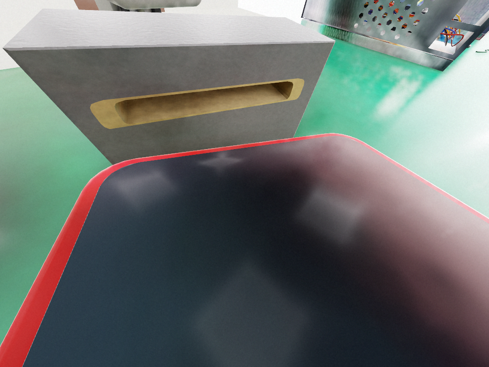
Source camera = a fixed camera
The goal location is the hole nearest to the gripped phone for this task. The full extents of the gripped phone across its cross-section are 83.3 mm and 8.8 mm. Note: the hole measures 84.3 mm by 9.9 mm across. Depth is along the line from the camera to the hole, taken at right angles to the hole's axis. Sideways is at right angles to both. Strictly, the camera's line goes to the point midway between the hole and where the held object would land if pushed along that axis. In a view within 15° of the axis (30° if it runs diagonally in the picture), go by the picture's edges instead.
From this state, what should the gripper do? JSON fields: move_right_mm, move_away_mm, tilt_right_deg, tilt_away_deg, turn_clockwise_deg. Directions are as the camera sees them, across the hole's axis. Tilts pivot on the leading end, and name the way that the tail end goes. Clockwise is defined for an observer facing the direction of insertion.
{"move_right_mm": 2.1, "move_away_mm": 3.3, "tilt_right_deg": 0, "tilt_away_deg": 12, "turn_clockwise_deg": -2}
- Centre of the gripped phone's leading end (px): (245, 152)
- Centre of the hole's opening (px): (219, 100)
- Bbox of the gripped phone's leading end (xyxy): [114, 130, 335, 180]
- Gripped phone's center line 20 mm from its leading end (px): (271, 194)
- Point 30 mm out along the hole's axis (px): (245, 140)
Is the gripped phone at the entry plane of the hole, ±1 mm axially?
No
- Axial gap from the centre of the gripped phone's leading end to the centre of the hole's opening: 37.6 mm
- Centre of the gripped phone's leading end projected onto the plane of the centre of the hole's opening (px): (212, 97)
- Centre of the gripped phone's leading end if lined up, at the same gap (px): (253, 153)
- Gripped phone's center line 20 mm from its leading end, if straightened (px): (275, 200)
